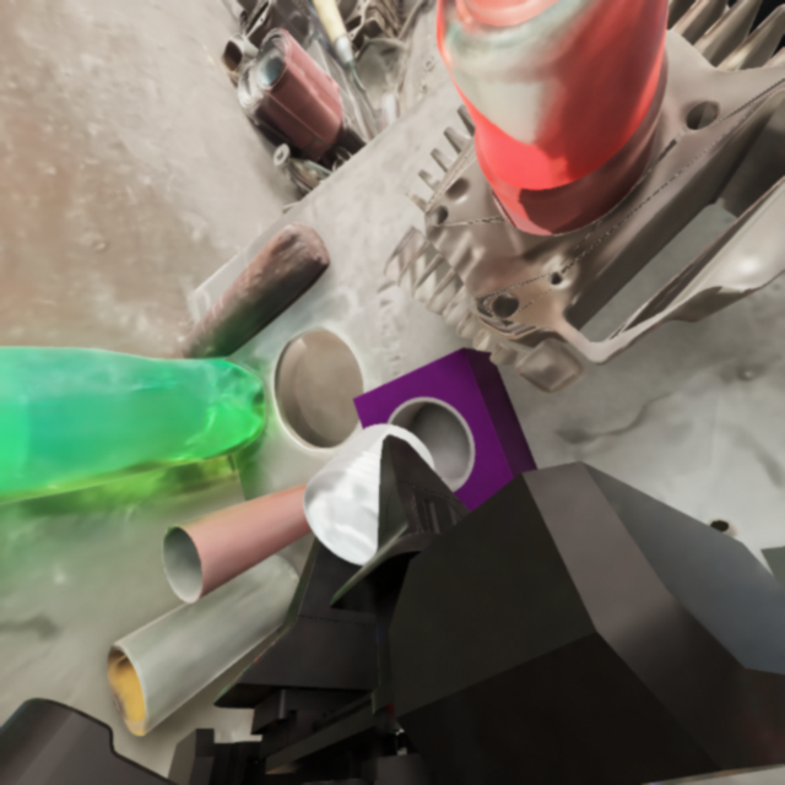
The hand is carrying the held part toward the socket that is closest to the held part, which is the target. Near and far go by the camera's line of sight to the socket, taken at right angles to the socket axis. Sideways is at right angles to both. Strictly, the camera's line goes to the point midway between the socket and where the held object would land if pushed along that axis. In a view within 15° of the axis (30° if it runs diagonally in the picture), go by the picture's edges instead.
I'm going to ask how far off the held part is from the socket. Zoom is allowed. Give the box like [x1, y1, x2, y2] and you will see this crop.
[300, 390, 510, 600]
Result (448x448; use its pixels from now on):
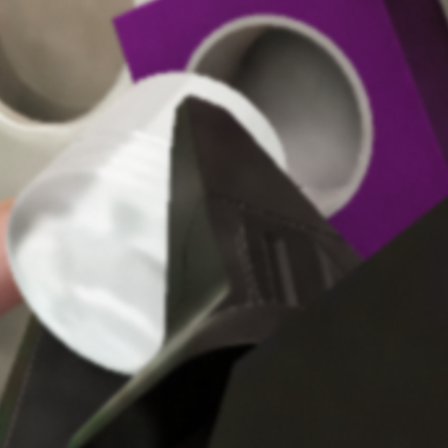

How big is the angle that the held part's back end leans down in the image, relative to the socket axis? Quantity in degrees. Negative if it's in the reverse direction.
18

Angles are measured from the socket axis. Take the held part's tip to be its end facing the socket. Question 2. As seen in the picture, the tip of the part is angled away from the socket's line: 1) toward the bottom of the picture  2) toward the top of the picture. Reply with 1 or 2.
2

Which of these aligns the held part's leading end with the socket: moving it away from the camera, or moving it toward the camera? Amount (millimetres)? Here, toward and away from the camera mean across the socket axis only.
14.4 mm toward

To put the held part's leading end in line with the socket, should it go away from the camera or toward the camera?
toward

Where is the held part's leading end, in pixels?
(193, 160)

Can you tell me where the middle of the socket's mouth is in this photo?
(267, 121)

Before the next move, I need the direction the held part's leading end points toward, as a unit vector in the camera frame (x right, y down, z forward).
[0.36, -0.33, 0.88]

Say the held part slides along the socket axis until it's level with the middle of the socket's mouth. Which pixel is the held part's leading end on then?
(222, 147)
